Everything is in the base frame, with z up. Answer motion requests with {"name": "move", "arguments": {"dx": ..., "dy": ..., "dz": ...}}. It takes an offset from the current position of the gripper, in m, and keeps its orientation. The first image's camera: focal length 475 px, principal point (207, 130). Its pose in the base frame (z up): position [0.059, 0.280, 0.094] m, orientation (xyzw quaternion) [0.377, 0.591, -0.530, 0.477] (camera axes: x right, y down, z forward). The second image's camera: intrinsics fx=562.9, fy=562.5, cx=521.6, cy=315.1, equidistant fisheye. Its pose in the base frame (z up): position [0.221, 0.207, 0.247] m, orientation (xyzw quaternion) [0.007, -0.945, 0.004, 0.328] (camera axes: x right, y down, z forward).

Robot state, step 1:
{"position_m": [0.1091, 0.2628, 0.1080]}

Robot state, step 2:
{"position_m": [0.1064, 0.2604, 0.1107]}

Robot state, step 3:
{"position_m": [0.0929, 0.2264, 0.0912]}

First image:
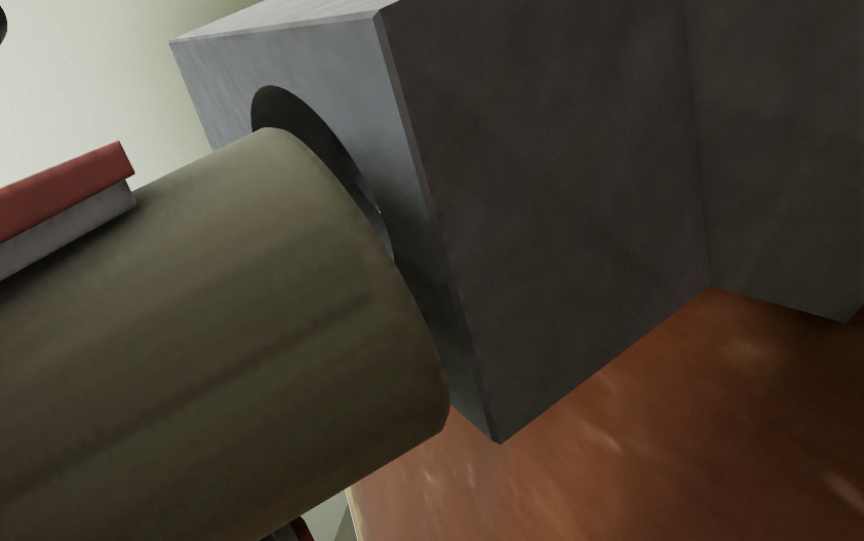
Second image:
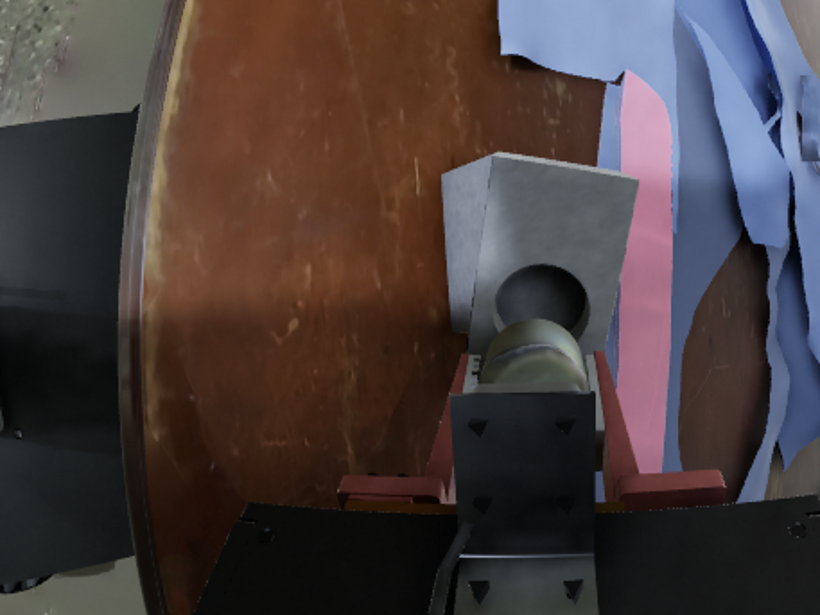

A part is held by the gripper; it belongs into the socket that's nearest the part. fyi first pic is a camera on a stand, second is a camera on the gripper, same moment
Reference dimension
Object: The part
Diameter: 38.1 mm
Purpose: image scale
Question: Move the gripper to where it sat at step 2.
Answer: {"name": "move", "arguments": {"dx": 0.0135, "dy": 0.0340, "dz": 0.0195}}
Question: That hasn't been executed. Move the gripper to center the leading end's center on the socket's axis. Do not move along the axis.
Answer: {"name": "move", "arguments": {"dx": 0.0021, "dy": -0.0185, "dz": 0.0068}}
